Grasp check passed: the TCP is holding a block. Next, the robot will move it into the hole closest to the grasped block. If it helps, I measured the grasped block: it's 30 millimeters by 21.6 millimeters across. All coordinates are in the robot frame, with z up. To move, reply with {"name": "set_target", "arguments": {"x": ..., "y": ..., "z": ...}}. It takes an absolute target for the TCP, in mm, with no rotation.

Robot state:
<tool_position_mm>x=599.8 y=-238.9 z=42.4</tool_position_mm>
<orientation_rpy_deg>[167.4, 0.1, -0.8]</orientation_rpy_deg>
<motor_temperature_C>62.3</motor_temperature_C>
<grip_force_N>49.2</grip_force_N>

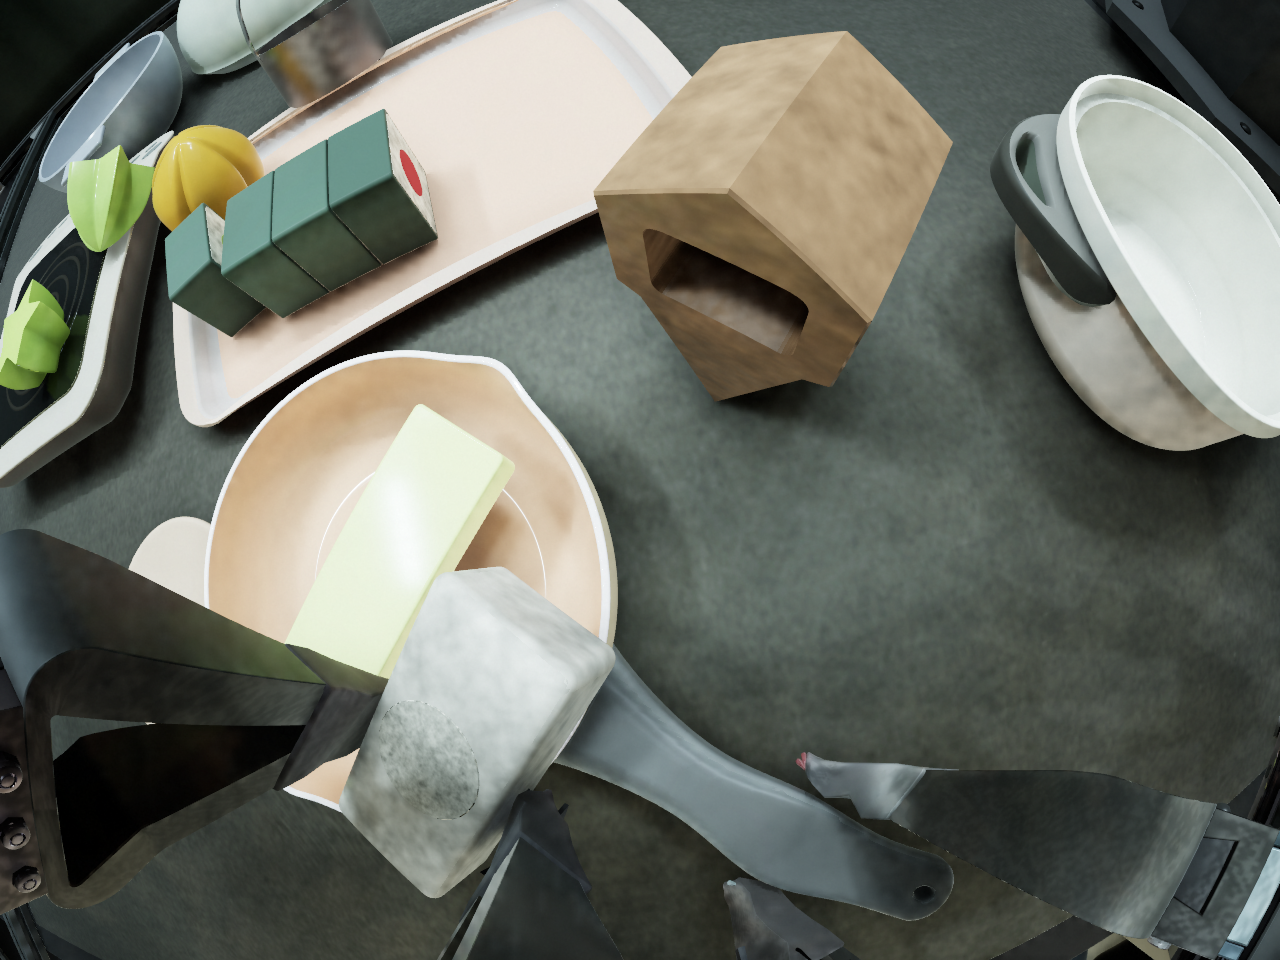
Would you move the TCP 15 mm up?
{"name": "set_target", "arguments": {"x": 599.8, "y": -238.9, "z": 57.4}}
